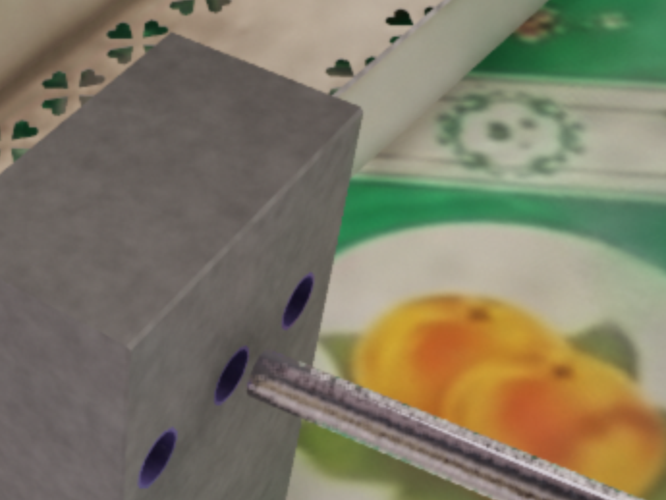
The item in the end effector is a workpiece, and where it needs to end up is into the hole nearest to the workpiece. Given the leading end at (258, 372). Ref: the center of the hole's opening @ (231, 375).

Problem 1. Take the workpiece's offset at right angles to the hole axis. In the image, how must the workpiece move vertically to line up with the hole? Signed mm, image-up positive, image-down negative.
-2 mm
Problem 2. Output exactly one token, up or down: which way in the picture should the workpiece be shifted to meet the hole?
down
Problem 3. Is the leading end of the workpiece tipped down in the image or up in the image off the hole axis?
Down
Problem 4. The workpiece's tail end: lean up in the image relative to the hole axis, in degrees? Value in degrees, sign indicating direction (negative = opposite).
4.6
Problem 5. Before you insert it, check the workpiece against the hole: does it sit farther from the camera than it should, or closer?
Closer
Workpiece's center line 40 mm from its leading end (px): (525, 482)
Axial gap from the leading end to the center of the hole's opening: 5 mm
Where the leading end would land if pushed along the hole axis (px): (231, 358)
